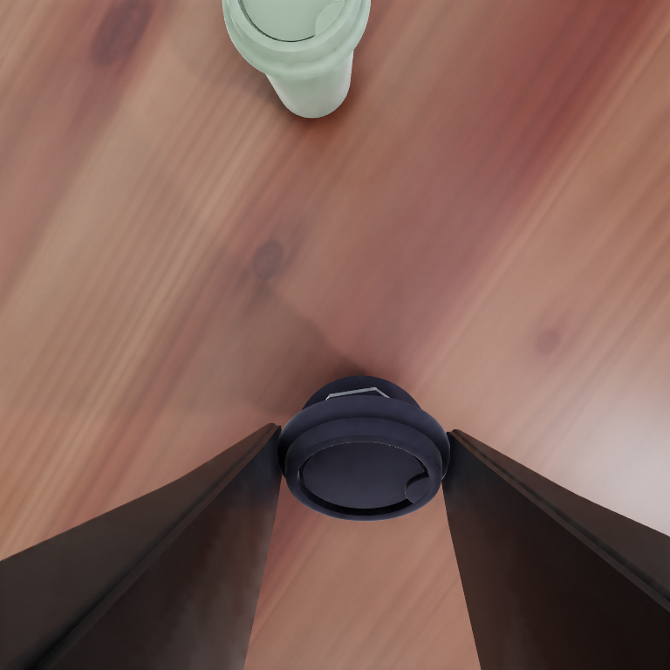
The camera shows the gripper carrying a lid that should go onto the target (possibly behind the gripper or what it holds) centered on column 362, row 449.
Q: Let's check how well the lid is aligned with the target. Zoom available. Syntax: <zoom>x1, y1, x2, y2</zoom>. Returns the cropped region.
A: <zoom>260, 270, 580, 590</zoom>
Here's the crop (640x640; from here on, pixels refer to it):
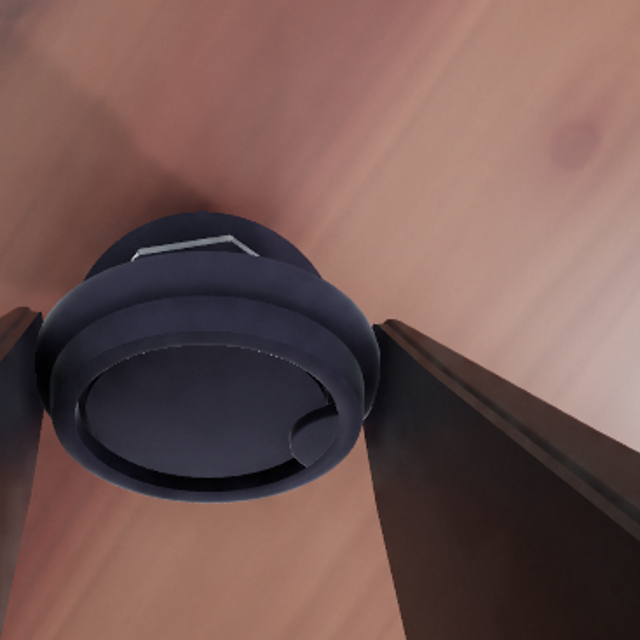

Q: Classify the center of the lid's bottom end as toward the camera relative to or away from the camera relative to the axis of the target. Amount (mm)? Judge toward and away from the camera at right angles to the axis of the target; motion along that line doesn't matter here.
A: Toward, 4.3 mm

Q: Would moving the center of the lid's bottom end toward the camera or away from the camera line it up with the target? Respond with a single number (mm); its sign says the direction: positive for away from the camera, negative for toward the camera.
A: 4.3

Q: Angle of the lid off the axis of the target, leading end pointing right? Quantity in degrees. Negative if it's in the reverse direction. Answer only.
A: -1

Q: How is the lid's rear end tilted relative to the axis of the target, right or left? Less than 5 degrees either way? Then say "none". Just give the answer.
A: none

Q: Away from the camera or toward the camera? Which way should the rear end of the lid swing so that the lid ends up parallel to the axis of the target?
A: Toward

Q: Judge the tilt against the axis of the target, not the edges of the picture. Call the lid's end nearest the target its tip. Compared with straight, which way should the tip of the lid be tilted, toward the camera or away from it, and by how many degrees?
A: Away from the camera, 35°

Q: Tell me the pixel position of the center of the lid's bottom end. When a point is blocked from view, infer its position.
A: (204, 366)

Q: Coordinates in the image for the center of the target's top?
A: (204, 359)

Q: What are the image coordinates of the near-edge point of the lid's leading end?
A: (207, 249)

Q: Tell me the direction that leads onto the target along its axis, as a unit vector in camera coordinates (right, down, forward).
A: [0.07, -0.06, 1.00]

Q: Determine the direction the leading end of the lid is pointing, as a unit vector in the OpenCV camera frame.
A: [0.04, -0.63, 0.78]

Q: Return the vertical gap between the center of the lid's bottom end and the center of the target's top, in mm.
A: 14.8 mm

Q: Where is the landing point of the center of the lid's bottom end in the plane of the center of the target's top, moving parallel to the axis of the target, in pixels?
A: (204, 325)

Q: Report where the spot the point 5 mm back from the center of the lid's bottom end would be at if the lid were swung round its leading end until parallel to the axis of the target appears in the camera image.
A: (204, 383)
